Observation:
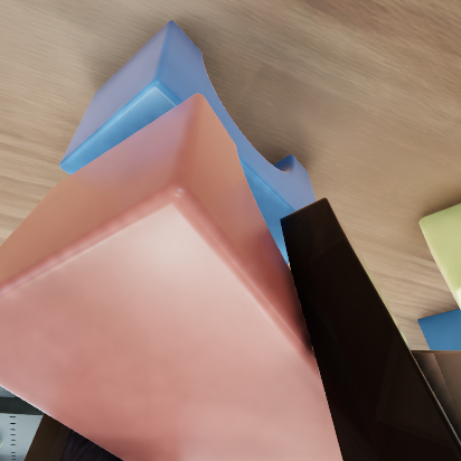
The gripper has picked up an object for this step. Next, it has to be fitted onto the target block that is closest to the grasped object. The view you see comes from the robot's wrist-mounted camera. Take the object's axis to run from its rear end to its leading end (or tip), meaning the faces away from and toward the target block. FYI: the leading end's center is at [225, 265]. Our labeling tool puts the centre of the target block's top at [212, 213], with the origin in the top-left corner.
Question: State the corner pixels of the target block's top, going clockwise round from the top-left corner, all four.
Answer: [53, 168], [156, 76], [332, 247], [243, 286]
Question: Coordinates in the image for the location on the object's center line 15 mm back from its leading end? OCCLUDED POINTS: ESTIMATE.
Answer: [226, 331]
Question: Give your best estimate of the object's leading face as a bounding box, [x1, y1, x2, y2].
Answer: [53, 88, 355, 371]
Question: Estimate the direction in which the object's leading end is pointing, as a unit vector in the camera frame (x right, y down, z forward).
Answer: [-0.02, -0.49, 0.87]
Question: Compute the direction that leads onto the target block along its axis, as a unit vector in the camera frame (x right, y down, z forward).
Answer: [-0.03, -0.71, 0.71]
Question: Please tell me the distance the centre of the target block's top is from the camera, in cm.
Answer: 7.7 cm
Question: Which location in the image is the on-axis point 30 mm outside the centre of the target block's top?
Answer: [212, 350]
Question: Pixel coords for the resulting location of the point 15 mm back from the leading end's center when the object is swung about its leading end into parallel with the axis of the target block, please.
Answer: [227, 345]
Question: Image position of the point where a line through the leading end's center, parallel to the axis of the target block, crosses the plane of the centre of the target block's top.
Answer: [224, 207]
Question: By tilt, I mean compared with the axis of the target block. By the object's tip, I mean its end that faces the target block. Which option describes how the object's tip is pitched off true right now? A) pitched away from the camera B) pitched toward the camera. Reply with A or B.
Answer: A
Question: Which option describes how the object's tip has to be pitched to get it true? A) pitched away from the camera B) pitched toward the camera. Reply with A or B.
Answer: B
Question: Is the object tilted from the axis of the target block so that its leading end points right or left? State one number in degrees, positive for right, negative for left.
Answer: 1
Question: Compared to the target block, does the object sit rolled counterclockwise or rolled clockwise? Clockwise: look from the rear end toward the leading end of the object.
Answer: clockwise
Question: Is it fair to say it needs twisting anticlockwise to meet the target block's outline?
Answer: Yes
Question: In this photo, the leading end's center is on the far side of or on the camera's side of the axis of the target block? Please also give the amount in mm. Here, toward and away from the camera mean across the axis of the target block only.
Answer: 1.9 mm to the camera's side
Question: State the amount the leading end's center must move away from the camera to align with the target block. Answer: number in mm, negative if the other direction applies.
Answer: 1.9
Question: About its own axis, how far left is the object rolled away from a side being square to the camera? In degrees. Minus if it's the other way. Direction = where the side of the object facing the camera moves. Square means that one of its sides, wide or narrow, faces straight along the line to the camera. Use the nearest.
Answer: 32
